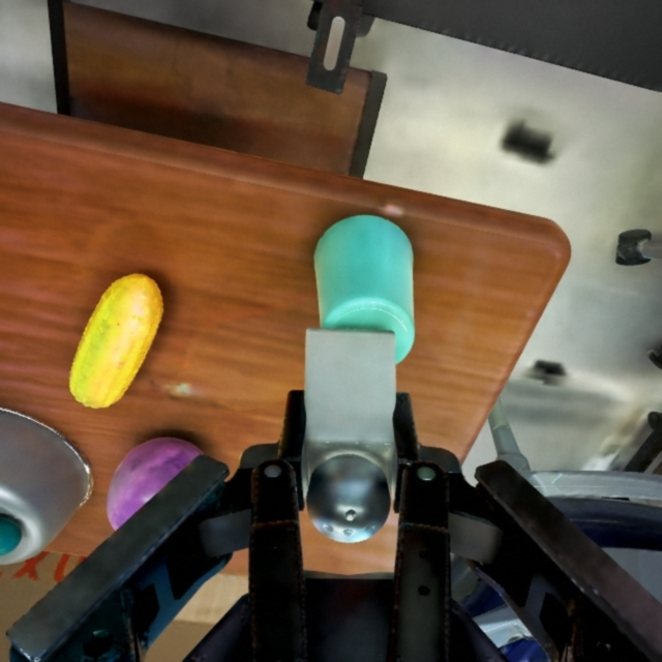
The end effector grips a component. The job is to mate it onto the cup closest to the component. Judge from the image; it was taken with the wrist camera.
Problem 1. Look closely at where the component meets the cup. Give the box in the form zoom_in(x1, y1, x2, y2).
zoom_in(60, 250, 470, 660)
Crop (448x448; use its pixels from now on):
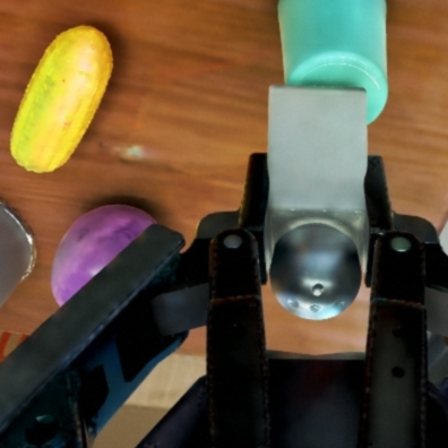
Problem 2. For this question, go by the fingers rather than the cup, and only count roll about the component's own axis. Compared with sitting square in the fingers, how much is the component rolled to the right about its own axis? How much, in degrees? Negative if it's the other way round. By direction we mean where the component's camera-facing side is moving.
2
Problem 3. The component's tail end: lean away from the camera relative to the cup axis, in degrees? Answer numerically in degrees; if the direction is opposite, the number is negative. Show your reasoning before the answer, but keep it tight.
If it were straight, the component would be seen about 39° from end-on
It's seen about 38° from end-on
Its tail end leans 39 - 38 = 1° nearer to the camera, so its leading end points further from the camera
Answer: -1
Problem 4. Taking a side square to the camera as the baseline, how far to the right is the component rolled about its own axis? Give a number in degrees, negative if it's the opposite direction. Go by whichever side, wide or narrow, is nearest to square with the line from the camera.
2
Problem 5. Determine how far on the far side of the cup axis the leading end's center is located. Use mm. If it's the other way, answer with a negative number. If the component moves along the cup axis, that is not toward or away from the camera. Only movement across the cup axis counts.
7.8
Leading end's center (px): (316, 122)
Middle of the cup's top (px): (336, 97)
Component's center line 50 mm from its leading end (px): (315, 224)
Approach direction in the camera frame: [0.02, -0.58, 0.81]
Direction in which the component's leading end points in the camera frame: [0.03, -0.57, 0.82]
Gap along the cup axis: 5.1 mm
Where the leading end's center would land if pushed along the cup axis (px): (316, 114)
